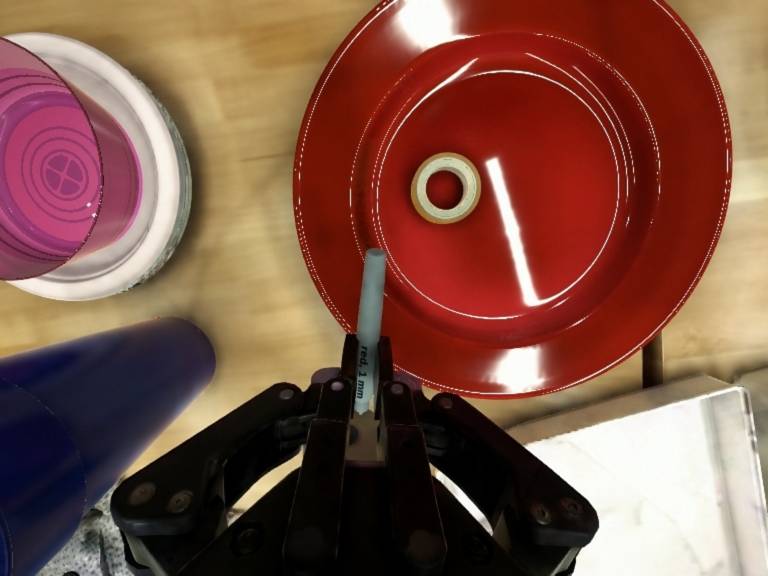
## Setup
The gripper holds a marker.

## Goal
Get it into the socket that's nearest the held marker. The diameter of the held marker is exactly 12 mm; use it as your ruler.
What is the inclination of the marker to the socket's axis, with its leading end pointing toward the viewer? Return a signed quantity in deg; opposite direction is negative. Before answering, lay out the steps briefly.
If it were straight, the marker would be seen about 43° from end-on
It's seen about 39° from end-on
Its tail end leans 43 - 39 = 4° toward the viewer, so its leading end points away from the viewer
Answer: -4

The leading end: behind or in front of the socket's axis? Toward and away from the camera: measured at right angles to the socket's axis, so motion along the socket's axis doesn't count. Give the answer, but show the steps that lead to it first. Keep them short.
Leading end at [360, 414], socket at [345, 434]
Gap along the axis ≈ 13.2 mm
Pushed straight in, it lands at [359, 430]
Its miss has a component of 4.9 px away from the viewer
Scale that way ≈ 1.4 px/mm
Offset = 4.9 / 1.4 = 3.5 mm
Answer: Behind

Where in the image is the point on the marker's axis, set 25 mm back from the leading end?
[363, 383]

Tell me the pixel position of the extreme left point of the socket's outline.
[331, 434]

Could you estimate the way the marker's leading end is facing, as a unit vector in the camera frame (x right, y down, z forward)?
[-0.10, 0.85, 0.51]
